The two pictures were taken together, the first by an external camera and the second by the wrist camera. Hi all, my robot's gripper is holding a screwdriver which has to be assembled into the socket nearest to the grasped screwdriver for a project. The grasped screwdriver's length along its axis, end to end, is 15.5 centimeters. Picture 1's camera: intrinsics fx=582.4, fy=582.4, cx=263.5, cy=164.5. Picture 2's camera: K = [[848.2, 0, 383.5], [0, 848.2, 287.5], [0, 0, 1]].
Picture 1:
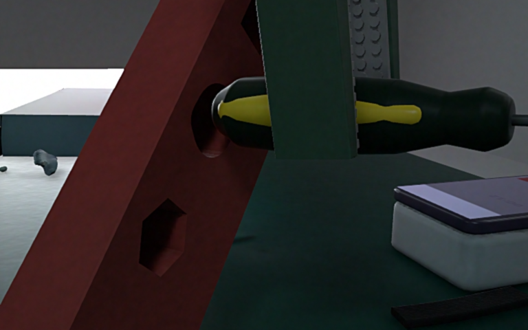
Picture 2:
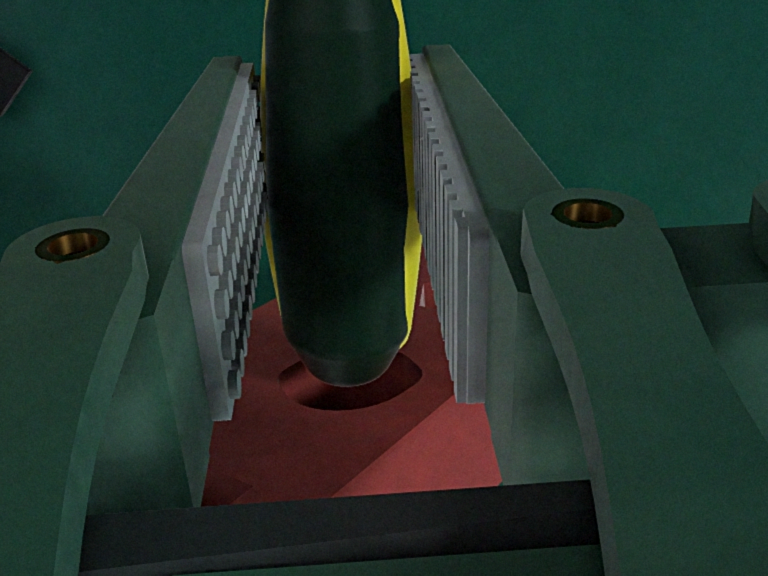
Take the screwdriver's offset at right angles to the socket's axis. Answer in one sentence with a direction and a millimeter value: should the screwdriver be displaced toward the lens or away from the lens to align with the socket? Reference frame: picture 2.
It should be displaced 3 mm away from the lens.
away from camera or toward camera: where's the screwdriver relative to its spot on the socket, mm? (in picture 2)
toward camera, 3 mm
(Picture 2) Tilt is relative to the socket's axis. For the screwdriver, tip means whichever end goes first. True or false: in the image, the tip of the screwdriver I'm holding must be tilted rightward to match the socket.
True
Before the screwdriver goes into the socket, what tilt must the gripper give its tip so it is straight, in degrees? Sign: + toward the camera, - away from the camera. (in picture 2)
+4°
